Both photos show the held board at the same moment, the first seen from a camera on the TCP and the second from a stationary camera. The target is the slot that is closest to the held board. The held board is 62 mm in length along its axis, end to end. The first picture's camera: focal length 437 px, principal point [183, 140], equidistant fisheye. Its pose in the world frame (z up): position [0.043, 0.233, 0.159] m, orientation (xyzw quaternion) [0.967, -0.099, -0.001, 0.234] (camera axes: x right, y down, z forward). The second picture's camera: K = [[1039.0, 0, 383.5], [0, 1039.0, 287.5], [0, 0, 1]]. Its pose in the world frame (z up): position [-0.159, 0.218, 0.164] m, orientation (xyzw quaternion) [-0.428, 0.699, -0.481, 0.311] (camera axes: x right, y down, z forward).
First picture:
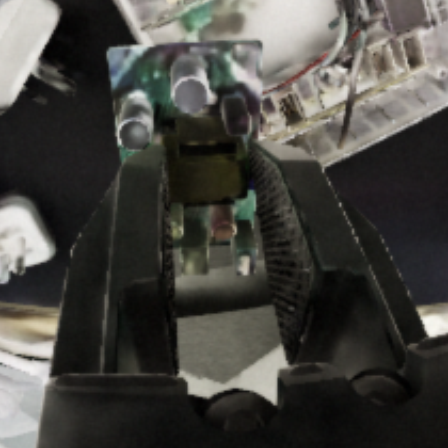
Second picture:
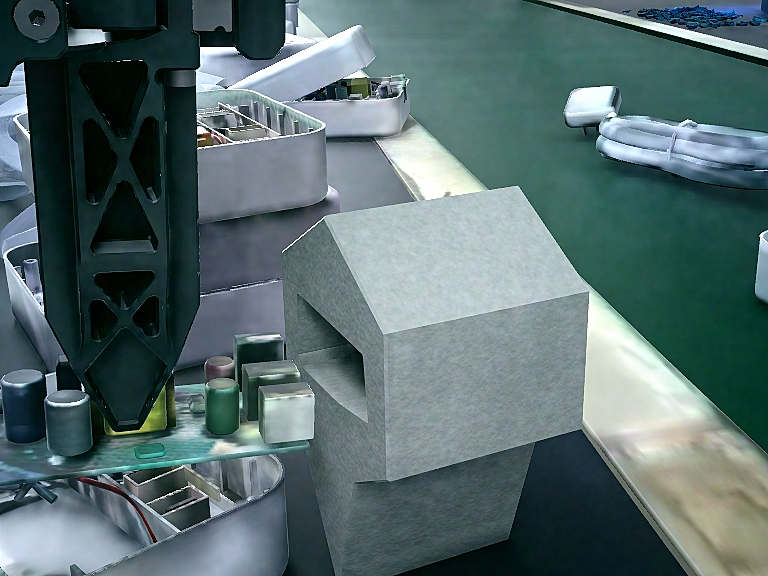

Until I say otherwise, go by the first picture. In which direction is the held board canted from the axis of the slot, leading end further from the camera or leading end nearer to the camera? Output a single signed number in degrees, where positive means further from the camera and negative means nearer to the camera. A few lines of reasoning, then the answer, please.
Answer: If it were straight, the held board would be seen about 47° from end-on
It's seen about 44° from end-on
Its back end leans 47 - 44 = 3° nearer to the camera, so its leading end points further from the camera
So: +3
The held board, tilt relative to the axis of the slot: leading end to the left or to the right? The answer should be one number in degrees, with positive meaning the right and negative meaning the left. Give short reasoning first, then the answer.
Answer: Leading end at [194, 261]
50 mm back along its center line: [189, 102]
If it were straight, that would be at [155, 101]
The difference has a component of 32.5 px to the right
At about 4.46 px/mm, that's 32.5 / 4.46 = 7.3 mm
Its back end leans asin(7.3 / 50) = 8° that way, so its leading end points to the left
So: -8
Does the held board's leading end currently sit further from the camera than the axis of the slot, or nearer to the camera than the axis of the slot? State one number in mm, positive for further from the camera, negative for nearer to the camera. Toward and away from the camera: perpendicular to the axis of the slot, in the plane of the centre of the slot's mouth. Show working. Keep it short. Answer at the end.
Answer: The first picture: leading end at [194, 261], slot at [213, 291]
The second picture: leading end at [296, 389], slot at [329, 358]
Let g be the gap along the axis, d the offset away from the first picture's camera, and s the offset to the right in the first picture
s ≈ -3.2 mm
In the first picture it looks 9.5 mm out along the axis: 0.68 g + 0.73 d + 0.01 s = 9.5
In the second picture it looks 5.1 mm across the axis (down is positive): 0.93 d - 0.35 s = 5.1
Solving: g = 9.4 mm, d = 4.3 mm
So: +4.3
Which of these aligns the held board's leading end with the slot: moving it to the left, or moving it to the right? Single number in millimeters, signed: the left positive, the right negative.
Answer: -3.2
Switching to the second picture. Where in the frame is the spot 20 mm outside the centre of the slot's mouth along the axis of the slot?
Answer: [243, 376]
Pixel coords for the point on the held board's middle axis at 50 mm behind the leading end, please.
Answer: [54, 412]
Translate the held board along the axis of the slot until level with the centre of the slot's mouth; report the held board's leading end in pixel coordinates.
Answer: [336, 380]
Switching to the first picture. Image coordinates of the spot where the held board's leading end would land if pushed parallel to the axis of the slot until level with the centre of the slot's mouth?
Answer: [200, 283]
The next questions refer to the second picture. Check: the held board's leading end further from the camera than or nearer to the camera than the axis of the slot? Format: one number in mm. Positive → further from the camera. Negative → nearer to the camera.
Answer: -1.4
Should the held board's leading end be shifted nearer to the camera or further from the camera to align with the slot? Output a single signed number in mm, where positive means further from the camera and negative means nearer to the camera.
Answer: +1.4
